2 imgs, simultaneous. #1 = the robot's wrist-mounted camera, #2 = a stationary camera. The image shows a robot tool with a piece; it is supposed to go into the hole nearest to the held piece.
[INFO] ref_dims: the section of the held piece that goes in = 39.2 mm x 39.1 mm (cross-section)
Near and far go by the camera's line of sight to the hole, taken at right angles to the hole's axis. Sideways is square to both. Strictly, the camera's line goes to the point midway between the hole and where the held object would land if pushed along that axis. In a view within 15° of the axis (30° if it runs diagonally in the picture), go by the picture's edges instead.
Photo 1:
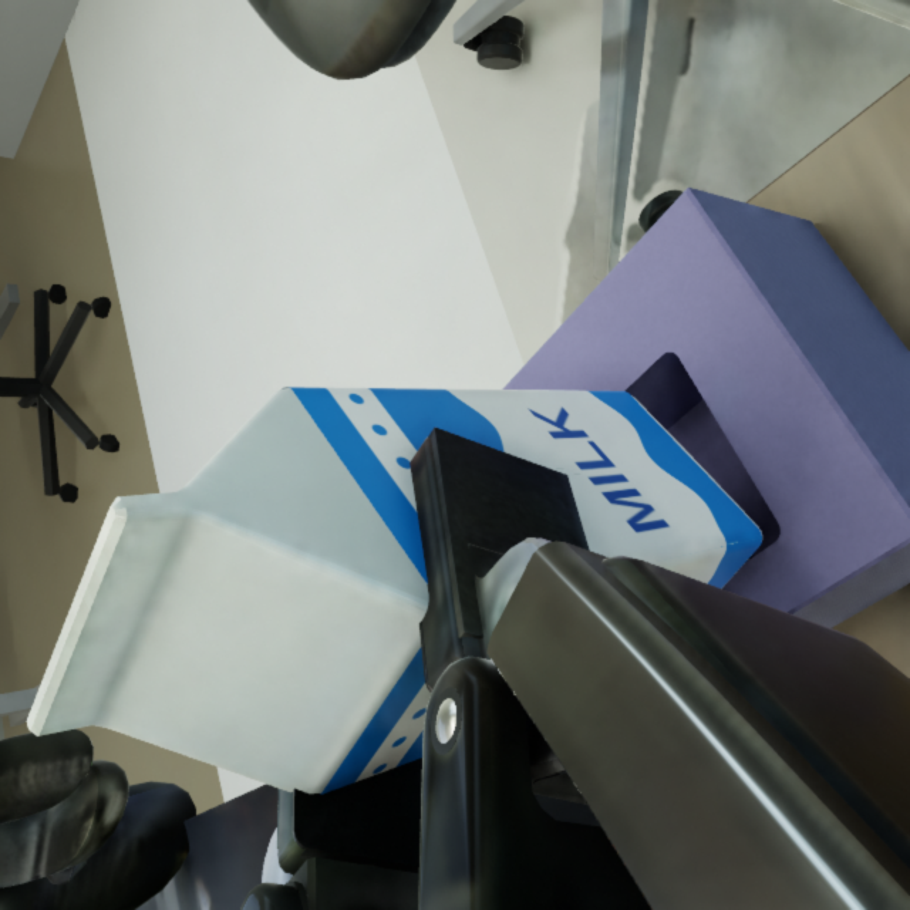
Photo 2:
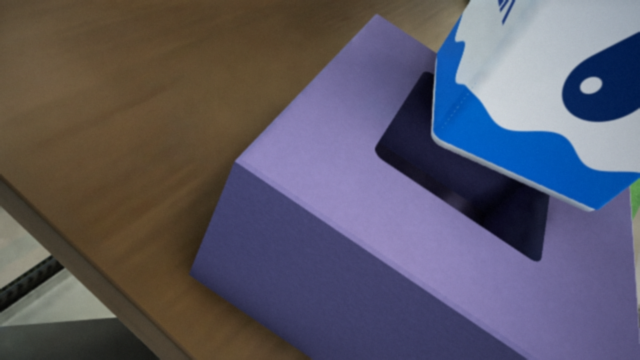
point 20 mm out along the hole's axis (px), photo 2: [534, 92]
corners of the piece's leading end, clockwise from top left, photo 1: [631, 390], [773, 535], [648, 673], [532, 528]
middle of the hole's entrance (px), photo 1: [650, 497]
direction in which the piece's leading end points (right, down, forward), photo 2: [-0.36, 0.64, 0.68]
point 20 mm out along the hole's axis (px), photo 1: [581, 503]
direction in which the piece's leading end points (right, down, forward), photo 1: [0.71, -0.04, 0.70]
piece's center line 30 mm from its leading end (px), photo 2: [598, 18]
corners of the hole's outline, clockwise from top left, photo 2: [424, 67], [555, 154], [540, 266], [371, 152]
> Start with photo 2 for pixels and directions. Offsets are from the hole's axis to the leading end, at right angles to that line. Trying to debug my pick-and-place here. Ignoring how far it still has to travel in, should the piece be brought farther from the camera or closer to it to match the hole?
Closer
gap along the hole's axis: 6 mm
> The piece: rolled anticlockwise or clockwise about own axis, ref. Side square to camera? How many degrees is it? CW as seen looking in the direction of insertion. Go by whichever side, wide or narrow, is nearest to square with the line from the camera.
anticlockwise, 26°
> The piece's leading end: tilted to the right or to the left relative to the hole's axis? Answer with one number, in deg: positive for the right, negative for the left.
3
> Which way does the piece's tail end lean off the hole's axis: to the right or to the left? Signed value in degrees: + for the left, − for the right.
3
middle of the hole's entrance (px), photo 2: [474, 153]
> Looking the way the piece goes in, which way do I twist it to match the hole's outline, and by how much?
Clockwise, 13°
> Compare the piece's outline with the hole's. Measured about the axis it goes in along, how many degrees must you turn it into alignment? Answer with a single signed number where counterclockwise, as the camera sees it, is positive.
-13 degrees
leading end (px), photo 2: [501, 130]
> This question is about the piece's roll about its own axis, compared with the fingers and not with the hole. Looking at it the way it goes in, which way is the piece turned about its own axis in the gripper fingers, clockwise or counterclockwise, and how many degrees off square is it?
4° counterclockwise
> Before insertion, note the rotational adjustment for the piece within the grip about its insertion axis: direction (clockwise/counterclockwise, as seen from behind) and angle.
Clockwise, 4°
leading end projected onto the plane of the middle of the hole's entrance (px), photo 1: [658, 529]
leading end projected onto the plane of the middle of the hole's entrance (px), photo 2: [486, 145]
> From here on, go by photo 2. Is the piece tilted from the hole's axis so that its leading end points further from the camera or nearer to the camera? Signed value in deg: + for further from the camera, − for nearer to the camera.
-2
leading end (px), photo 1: [639, 531]
